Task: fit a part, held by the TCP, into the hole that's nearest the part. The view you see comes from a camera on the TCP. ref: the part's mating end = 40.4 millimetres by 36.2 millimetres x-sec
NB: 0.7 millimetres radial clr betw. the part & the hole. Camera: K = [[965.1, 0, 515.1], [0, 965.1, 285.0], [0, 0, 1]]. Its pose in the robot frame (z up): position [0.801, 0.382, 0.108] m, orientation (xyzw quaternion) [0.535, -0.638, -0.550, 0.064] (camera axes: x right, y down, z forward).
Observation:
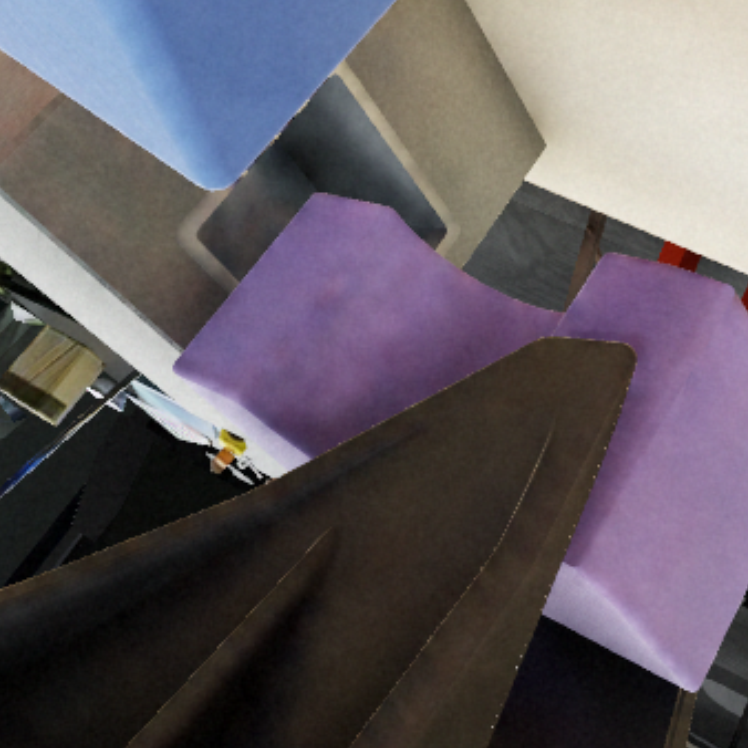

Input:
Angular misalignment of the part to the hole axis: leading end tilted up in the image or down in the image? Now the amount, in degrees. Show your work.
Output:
Leading end at [314, 348]
50 mm back along its center line: [548, 434]
If it were straight, that would be at [547, 429]
The difference has a component of 4.4 px down in the image
At about 7.53 px/mm, that's 4.4 / 7.53 = 0.6 mm
Its back end leans asin(0.6 / 50) = 1° that way, so its leading end points up in the image
So: 1° up

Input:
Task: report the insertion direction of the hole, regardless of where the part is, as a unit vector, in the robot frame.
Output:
[0.00, 1.00, 0.00]

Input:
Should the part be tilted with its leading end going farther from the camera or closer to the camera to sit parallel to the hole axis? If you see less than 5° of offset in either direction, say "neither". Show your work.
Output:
If it were straight, the part would be seen about 40° from end-on
It's seen about 41° from end-on
Its back end leans 41 - 40 = 1° farther from the camera, so its leading end points closer to the camera
So: neither

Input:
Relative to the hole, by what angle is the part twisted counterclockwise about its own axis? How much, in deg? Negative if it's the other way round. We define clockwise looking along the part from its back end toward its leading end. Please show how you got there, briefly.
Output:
Across its leading end, its midline runs from [247, 437] to [376, 266]
Matched to the hole, that would run from [247, 437] to [376, 265]
So it's rolled about 0°
So: 0

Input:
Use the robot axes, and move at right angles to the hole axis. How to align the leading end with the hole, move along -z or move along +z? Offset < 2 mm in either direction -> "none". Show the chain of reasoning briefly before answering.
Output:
Move down in the image ≈ -20.0 mm, along [-0.44, 0.00, 0.90]
Move farther from the camera ≈ 4.2 mm, along [-0.90, 0.00, -0.44]
z: -20.0 × 0.9 + 4.2 × -0.44 = -19.8 mm
So: -z

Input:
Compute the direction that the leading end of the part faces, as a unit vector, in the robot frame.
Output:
[0.01, 1.00, -0.01]

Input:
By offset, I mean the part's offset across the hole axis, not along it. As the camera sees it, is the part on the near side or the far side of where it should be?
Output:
the near side

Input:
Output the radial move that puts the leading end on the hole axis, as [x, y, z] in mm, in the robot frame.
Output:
[5.0, 0.0, -19.8]
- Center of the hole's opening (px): [337, 232]
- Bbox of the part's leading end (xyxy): [165, 187, 430, 496]
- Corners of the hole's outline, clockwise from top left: [334, 69], [449, 230], [339, 383], [192, 235]
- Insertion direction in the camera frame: [-0.75, -0.18, 0.63]
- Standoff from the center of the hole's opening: 7.9 mm
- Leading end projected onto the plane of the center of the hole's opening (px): [286, 338]
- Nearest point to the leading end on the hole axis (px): [366, 239]
